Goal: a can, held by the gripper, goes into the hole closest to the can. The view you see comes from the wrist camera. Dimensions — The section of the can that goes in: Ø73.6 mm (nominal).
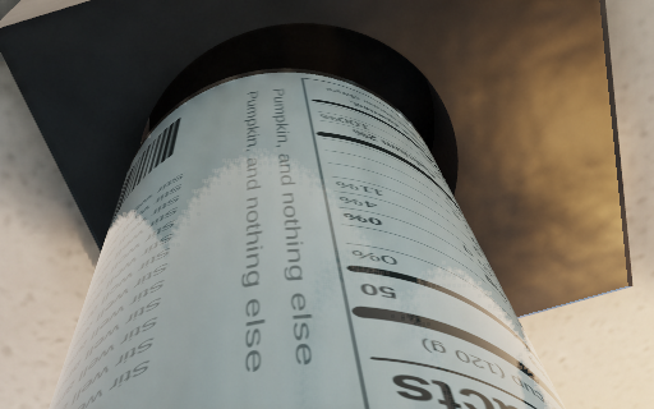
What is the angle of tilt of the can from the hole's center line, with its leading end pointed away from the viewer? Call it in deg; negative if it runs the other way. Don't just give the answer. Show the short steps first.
If it were straight, the can would be seen about 30° from end-on
It's seen about 28° from end-on
Its rear end leans 30 - 28 = 2° toward the viewer, so its leading end points away from the viewer
Answer: 2
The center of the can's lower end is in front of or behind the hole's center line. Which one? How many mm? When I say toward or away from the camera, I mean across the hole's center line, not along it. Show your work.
Leading end at x=284, y=223, hole at x=300, y=181
Gap along the axis ≈ 6.7 mm
Pushed straight in, it lands at x=283, y=209
Its miss has a component of 25.8 px away from the viewer
Scale that way ≈ 3.77 px/mm
Offset = 25.8 / 3.77 = 6.8 mm
Answer: 6.8 mm behind
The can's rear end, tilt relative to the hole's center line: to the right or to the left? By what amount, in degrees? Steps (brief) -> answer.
Leading end at x=284, y=223
50 mm back along its center line: x=296, y=360
If it were straight, that would be at x=299, y=366
The difference has a component of 2.1 px to the left
At about 5.8 px/mm, that's 2.1 / 5.8 = 0.4 mm
Its rear end leans asin(0.4 / 50) = 0° that way
Answer: 0°
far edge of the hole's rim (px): x=315, y=310
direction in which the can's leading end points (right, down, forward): [-0.09, -0.45, 0.89]
